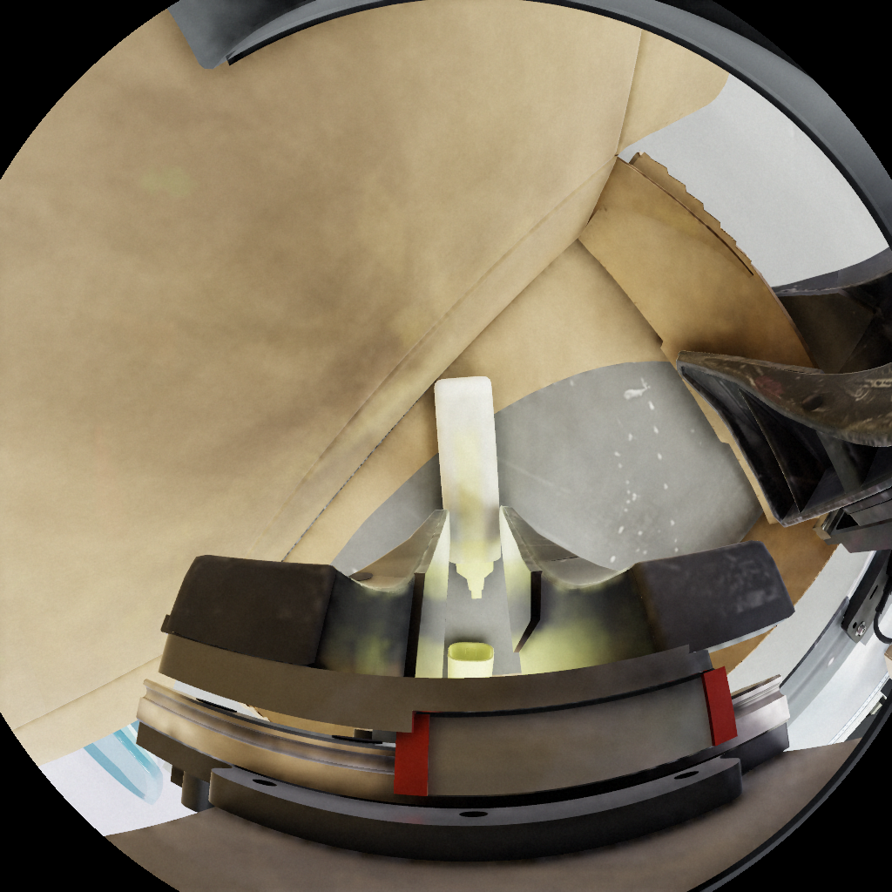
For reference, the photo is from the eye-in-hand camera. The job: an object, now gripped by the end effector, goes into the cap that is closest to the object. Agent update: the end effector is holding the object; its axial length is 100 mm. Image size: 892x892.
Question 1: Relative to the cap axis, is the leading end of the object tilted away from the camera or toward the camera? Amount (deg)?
Away, 0.7 deg

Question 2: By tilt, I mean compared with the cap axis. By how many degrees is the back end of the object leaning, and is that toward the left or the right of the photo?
4.5°, toward the left.
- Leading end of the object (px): (476, 597)
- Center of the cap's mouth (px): (470, 651)
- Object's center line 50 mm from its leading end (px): (470, 498)
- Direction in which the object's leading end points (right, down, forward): [0.08, 0.98, 0.16]
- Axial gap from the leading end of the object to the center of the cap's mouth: 34.8 mm
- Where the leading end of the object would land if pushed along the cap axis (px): (474, 651)
